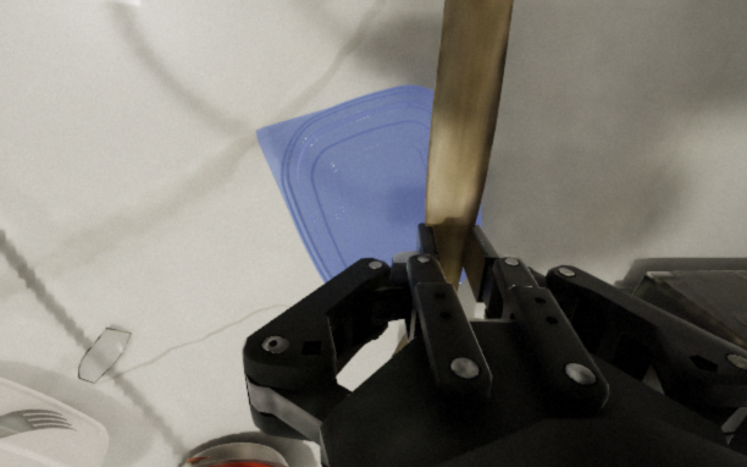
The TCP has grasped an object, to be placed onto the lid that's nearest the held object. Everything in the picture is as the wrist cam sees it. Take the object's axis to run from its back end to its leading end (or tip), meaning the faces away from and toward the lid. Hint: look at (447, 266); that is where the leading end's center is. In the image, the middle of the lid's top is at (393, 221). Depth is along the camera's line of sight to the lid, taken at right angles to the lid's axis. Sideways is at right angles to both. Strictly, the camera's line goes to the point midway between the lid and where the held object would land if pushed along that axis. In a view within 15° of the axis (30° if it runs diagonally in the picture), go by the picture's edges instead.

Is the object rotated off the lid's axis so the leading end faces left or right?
Right
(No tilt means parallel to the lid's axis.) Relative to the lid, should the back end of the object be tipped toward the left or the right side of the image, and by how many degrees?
Toward the right side, 8.2 degrees
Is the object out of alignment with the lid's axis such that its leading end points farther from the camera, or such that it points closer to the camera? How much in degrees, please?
Farther, 12.0 deg
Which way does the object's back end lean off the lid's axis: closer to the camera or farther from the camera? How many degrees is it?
Closer, 12.0 deg
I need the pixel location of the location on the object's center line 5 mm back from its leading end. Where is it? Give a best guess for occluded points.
(449, 271)
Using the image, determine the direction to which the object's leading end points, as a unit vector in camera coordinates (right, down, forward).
[0.02, -0.43, 0.90]
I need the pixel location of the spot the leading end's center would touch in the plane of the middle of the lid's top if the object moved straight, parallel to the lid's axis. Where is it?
(415, 212)
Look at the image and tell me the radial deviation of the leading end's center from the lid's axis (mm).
16 mm
